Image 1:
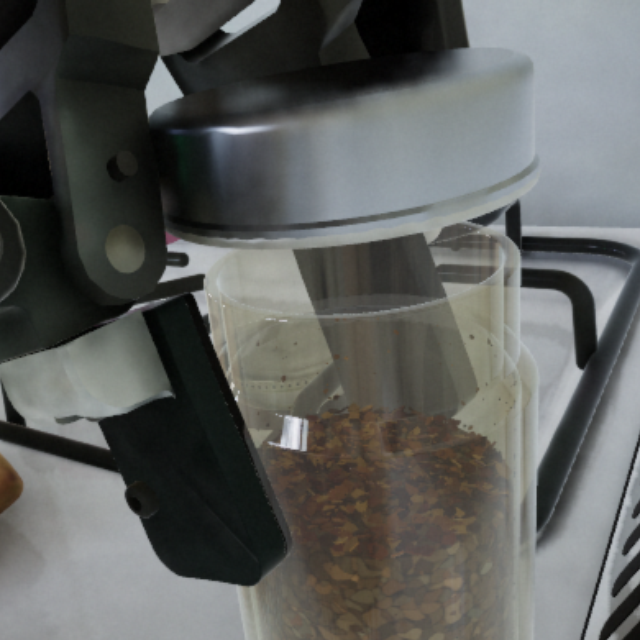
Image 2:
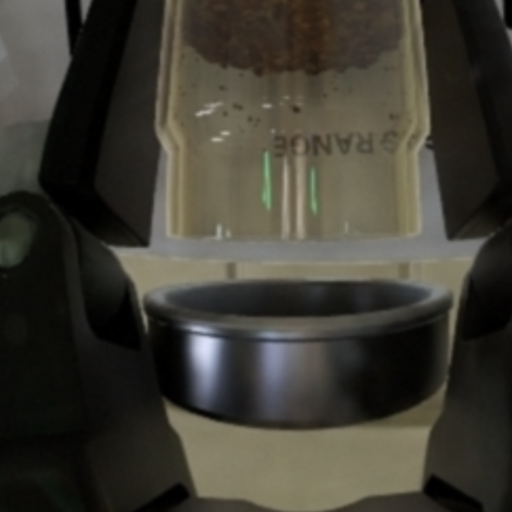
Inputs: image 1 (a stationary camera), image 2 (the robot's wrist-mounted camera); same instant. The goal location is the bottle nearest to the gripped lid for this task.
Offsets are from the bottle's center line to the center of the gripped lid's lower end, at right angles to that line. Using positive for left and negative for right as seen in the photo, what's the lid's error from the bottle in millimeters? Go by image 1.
+1 mm

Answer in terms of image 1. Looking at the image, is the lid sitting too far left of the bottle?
Yes

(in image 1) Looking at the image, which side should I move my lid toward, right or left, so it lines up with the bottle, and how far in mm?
Right, 1 mm

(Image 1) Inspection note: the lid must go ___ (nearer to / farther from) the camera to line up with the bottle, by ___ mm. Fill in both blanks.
Nearer to, 2 mm

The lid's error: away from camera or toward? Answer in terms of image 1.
Away from the camera.
